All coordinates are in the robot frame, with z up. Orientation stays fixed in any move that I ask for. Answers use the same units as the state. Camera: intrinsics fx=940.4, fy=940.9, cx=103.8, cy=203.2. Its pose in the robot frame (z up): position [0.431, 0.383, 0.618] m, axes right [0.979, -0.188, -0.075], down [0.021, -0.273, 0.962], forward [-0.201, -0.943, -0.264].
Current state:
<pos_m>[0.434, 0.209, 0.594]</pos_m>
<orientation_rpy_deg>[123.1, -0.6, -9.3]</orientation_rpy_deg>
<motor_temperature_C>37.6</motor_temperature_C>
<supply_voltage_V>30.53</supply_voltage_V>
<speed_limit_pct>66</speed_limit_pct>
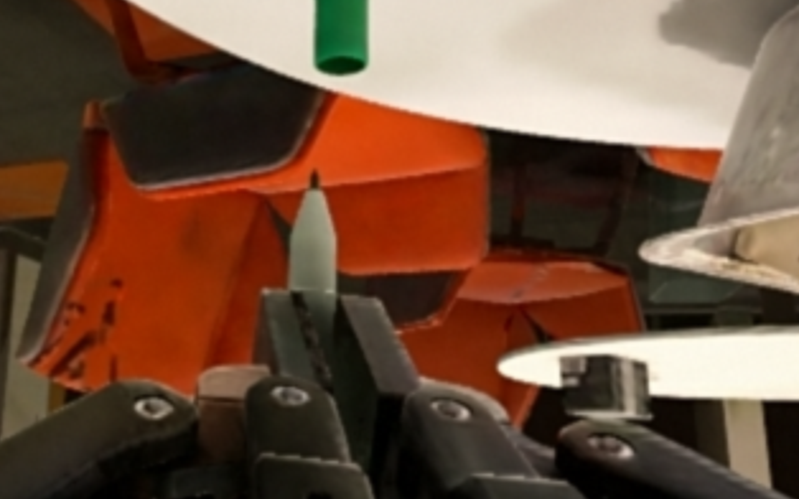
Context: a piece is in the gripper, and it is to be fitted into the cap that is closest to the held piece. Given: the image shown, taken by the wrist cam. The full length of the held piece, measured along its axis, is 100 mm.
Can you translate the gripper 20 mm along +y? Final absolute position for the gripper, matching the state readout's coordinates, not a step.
[0.434, 0.229, 0.594]
